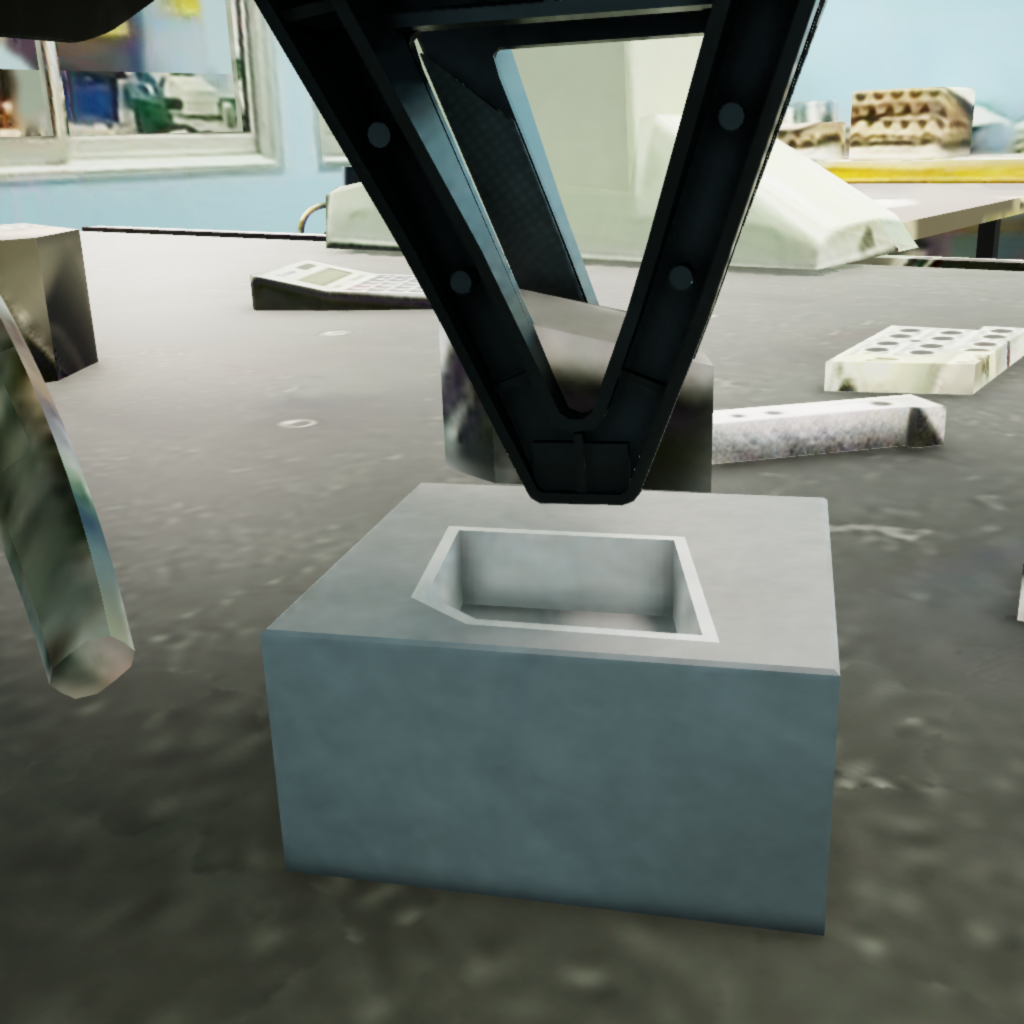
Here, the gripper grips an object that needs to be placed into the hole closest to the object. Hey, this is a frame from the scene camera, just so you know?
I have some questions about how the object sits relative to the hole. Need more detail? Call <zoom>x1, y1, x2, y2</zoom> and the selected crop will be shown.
<zoom>320, 180, 870, 730</zoom>
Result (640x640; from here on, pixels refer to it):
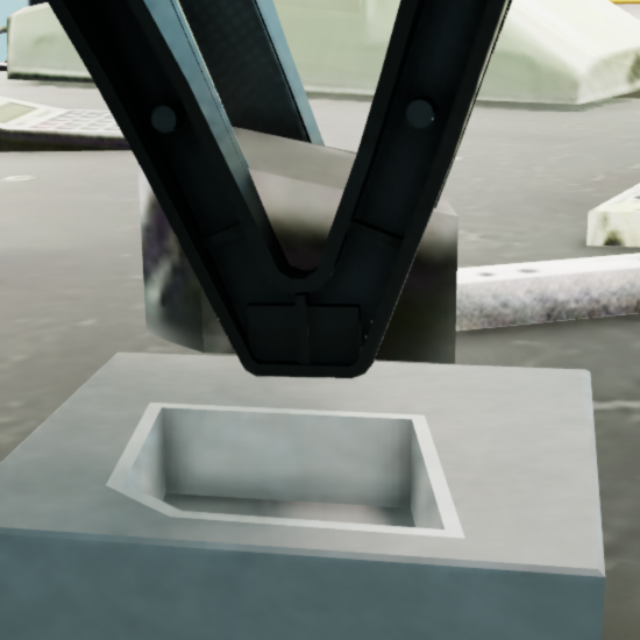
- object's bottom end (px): [300, 317]
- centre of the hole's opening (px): [285, 460]
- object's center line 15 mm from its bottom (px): [298, 196]
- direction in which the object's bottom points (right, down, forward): [0.03, 0.95, 0.31]
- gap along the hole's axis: 19 mm
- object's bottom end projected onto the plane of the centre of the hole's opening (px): [302, 461]
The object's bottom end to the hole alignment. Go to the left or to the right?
left
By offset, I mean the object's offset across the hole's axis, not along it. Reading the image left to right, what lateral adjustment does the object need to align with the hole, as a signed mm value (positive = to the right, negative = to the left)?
-2 mm
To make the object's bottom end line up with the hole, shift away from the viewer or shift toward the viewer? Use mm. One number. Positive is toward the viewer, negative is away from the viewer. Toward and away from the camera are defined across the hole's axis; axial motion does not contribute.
0
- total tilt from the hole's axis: 0.1°
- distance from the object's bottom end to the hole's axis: 2 mm
